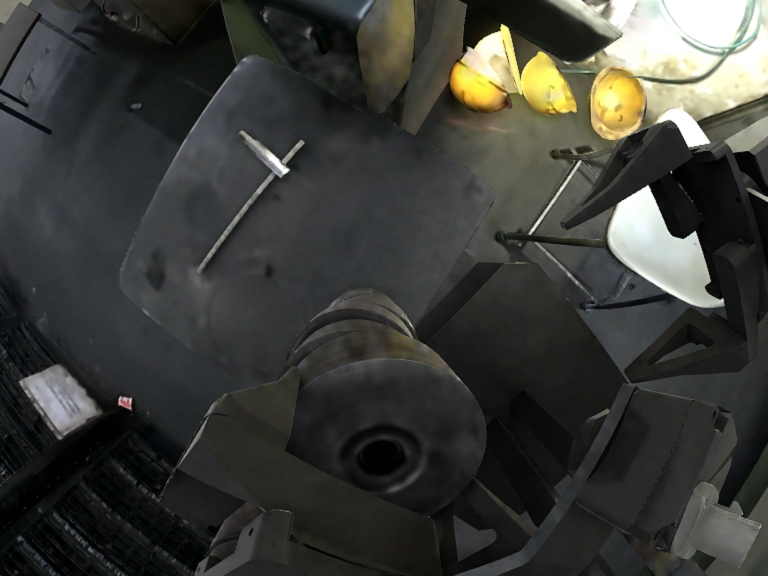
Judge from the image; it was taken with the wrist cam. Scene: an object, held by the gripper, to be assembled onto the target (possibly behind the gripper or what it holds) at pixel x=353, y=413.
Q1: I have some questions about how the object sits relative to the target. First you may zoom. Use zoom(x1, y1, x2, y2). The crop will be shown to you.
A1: zoom(200, 210, 540, 550)
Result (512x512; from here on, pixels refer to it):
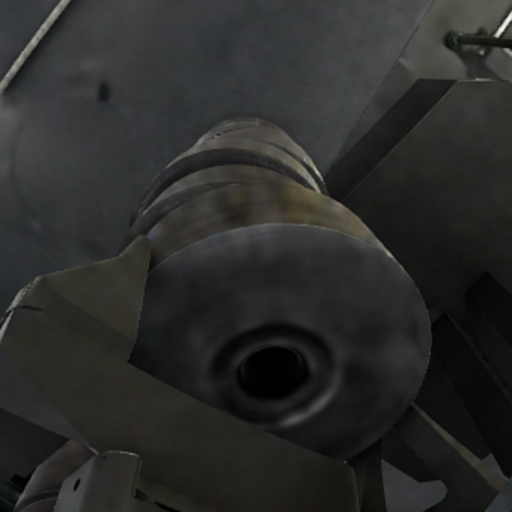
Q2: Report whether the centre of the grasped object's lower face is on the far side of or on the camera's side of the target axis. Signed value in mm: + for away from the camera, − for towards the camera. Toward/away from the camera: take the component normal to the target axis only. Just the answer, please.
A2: -5
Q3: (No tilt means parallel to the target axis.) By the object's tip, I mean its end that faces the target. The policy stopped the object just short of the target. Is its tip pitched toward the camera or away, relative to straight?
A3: Its tip is pitched toward the camera.
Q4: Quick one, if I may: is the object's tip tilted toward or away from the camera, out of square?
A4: Toward
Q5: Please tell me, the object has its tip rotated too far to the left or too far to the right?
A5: Too far to the left.
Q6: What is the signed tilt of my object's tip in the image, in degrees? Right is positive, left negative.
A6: -8°
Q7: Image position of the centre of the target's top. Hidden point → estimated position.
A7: (231, 306)
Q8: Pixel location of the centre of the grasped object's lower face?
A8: (258, 310)
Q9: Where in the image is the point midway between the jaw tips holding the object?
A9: (264, 329)
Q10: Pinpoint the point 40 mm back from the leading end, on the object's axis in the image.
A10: (273, 377)
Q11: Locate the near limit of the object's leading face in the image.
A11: (275, 181)
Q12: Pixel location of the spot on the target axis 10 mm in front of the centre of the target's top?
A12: (229, 318)
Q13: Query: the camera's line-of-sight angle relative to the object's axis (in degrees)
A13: 31°
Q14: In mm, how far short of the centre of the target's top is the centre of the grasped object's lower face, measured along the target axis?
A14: 11 mm
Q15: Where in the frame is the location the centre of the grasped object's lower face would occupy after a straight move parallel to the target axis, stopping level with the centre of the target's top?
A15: (259, 297)
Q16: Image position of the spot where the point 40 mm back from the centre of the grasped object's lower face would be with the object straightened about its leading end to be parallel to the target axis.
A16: (255, 369)
